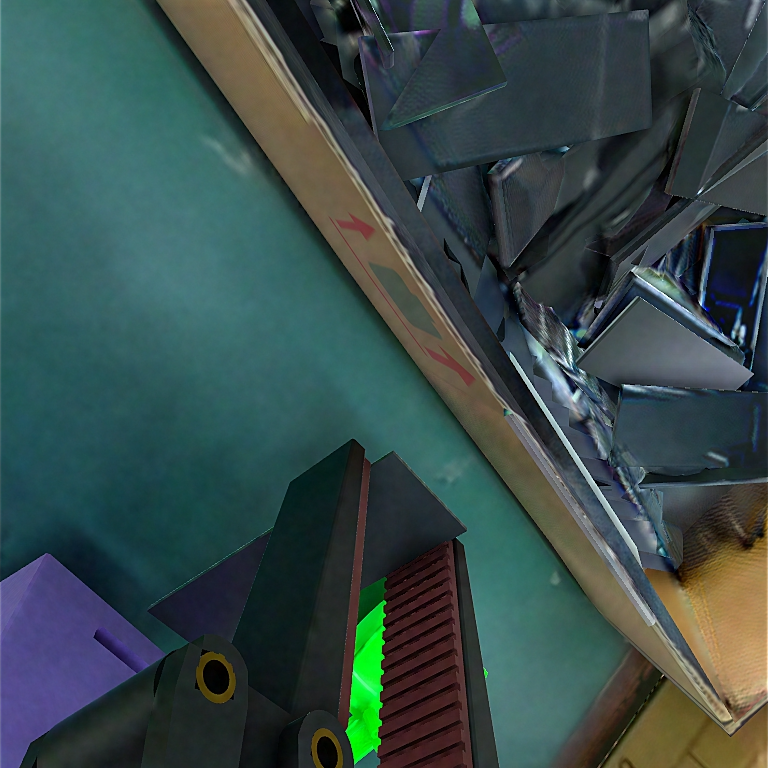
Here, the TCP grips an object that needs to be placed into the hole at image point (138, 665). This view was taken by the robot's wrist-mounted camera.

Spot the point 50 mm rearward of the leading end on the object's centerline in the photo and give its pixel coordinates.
[307, 563]
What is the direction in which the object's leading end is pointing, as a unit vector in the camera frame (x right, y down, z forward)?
[-0.78, 0.54, 0.33]
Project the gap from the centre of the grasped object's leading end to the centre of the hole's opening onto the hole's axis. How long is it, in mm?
4.5 mm
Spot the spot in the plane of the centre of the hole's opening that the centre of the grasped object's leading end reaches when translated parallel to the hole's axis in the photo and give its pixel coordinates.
[175, 642]
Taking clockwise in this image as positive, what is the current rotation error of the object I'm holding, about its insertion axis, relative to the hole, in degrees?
+2°
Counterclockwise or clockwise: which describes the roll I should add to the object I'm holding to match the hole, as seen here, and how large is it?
Counterclockwise, 2°.
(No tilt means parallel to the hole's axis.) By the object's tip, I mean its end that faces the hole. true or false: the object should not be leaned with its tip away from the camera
true
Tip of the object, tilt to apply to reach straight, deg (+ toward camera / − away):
14°
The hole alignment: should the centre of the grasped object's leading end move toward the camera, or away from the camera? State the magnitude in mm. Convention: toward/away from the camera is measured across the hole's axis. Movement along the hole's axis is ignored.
toward, 19.6 mm
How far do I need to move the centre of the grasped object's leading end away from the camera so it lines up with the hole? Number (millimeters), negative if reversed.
-19.6
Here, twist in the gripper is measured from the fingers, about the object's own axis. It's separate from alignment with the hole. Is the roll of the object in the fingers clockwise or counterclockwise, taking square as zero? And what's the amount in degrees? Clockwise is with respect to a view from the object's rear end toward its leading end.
clockwise, 1°
